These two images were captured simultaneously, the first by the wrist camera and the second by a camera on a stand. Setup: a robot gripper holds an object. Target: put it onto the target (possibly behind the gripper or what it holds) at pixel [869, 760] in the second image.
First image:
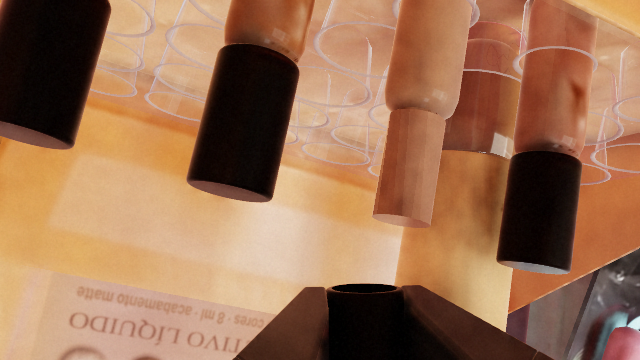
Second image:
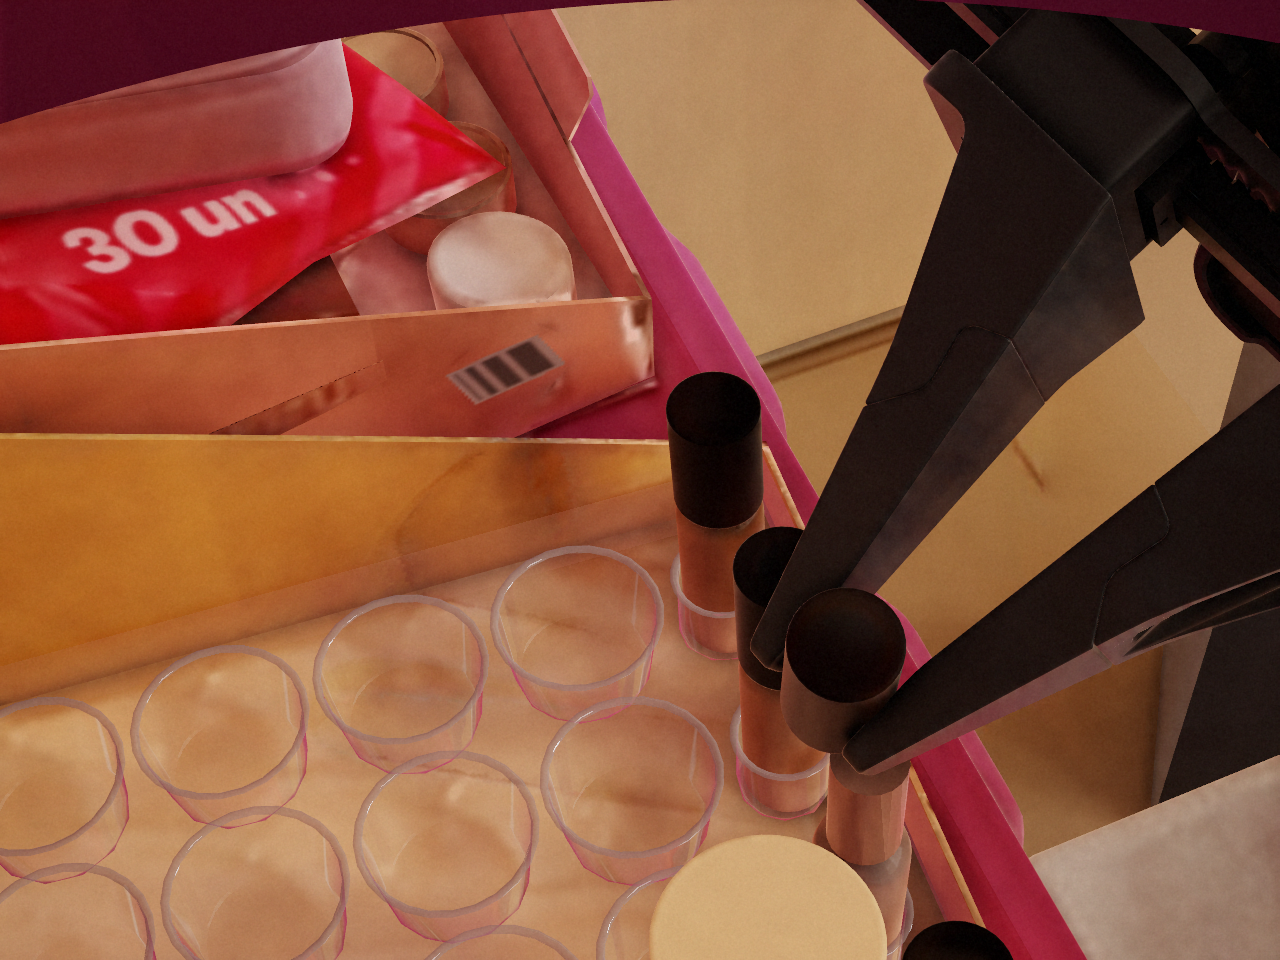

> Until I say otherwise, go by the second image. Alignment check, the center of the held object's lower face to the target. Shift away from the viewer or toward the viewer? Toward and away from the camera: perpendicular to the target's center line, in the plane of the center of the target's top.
toward
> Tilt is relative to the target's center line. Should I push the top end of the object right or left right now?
Left
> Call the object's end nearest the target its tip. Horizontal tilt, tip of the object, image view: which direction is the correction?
Right
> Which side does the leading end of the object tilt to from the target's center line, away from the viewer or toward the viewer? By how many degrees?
away, 15 deg
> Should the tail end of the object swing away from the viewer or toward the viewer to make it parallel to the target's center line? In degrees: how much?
away, 15 deg
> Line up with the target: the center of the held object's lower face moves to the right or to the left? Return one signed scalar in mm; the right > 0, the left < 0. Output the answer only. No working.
5.1
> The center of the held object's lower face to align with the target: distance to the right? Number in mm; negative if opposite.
5.1
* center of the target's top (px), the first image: (400, 221)
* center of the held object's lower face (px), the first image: (364, 288)
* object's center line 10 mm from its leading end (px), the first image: (365, 342)
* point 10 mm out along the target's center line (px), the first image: (391, 274)
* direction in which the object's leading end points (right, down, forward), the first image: [-0.01, -1.00, 0.05]
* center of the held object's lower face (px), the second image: (835, 700)
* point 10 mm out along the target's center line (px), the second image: (873, 722)
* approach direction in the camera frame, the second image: [0.05, 0.61, 0.79]
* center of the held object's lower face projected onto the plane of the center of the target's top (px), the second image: (833, 751)
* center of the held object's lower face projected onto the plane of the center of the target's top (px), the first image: (376, 219)
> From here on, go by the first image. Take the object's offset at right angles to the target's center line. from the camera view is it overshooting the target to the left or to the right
to the left
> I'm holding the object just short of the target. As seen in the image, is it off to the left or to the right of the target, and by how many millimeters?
To the left, 4.6 mm
